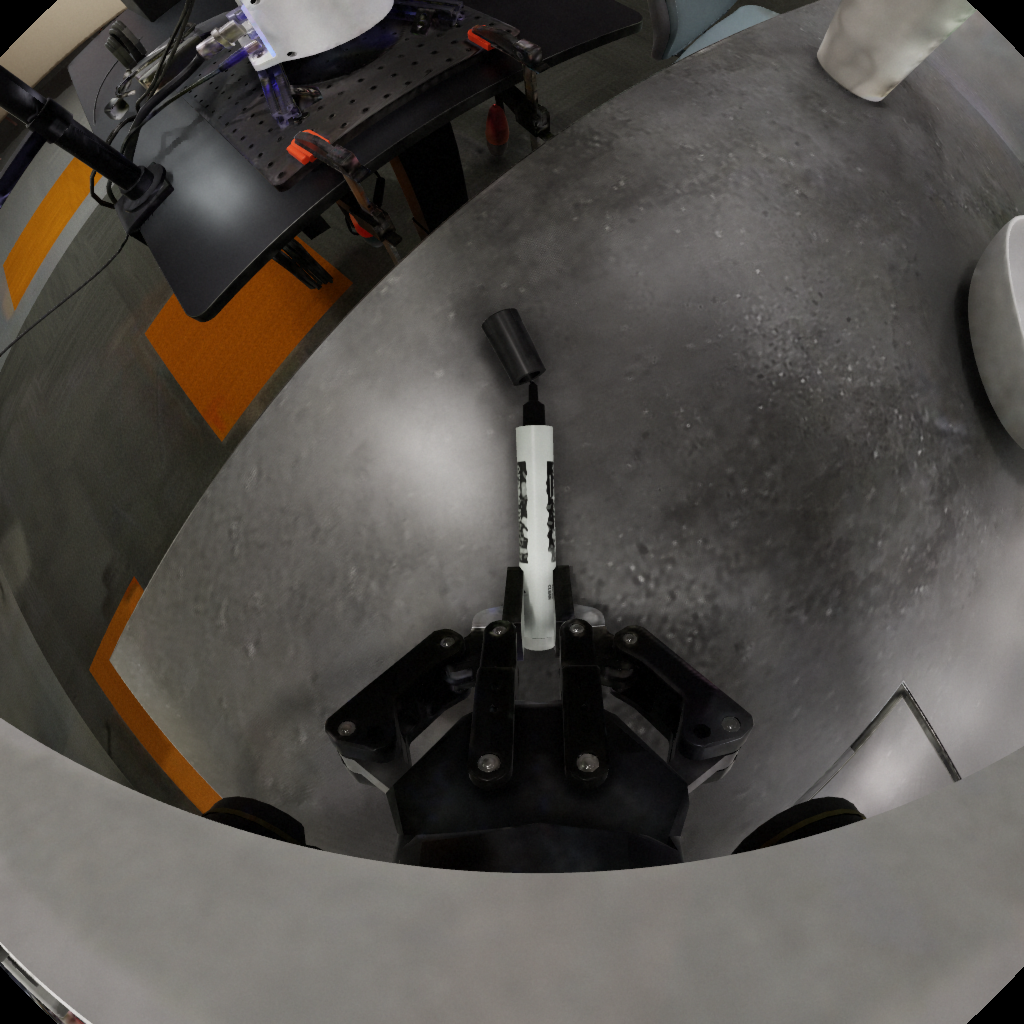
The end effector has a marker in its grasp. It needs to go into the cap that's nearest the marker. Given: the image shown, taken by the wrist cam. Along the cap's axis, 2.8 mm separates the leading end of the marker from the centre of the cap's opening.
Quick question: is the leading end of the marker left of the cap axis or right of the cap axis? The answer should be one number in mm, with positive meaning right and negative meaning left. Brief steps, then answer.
Leading end at (532, 381), cap at (529, 376)
Gap along the axis ≈ 2.8 mm
Pushed straight in, it lands at (530, 375)
Its miss has a component of 1.0 px right
Scale that way ≈ 2.26 px/mm
Offset = 1.0 / 2.26 = 0.4 mm
Final answer: 0.4
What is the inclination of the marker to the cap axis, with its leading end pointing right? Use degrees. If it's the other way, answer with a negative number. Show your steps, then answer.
Leading end at (532, 381)
50 mm back along its center line: (536, 494)
If it were straight, that would be at (583, 483)
The difference has a component of 47.4 px left
At about 2.32 px/mm, that's 47.4 / 2.32 = 20.4 mm
Its back end leans asin(20.4 / 50) = 24° that way, so its leading end points right
Final answer: 24
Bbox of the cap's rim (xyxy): [518, 371, 540, 382]
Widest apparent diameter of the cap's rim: 24 px
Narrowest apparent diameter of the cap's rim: 5 px
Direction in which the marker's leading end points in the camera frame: [-0.02, -1.00, -0.03]
